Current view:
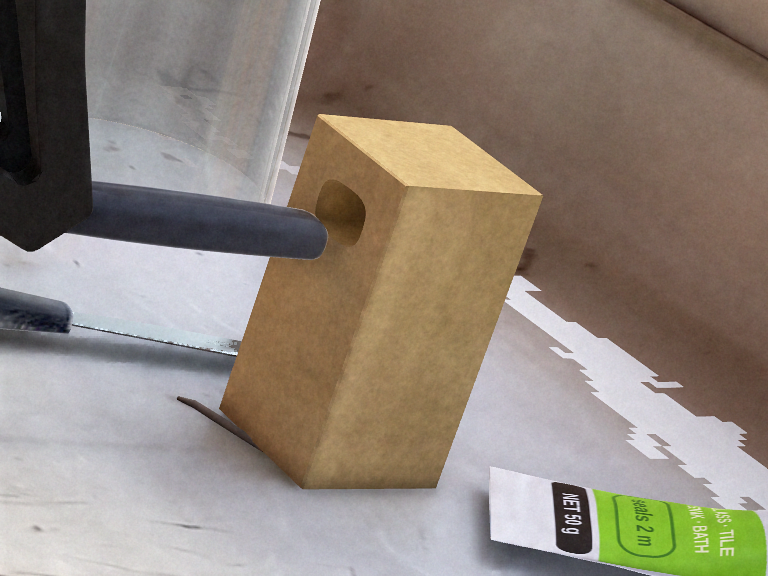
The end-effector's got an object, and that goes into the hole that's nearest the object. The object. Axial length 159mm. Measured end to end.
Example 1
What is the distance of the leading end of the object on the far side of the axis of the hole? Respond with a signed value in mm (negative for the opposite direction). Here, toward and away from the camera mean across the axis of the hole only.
0.2

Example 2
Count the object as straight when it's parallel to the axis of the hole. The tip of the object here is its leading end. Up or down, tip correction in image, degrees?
Up 3°

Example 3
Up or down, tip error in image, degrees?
Down 3°

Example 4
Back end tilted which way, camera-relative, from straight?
Away from the camera.
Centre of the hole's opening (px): (340, 212)
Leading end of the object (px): (321, 236)
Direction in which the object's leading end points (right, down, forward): [0.87, 0.09, 0.48]
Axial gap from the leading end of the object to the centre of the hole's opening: 4.2 mm
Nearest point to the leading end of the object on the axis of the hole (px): (323, 211)
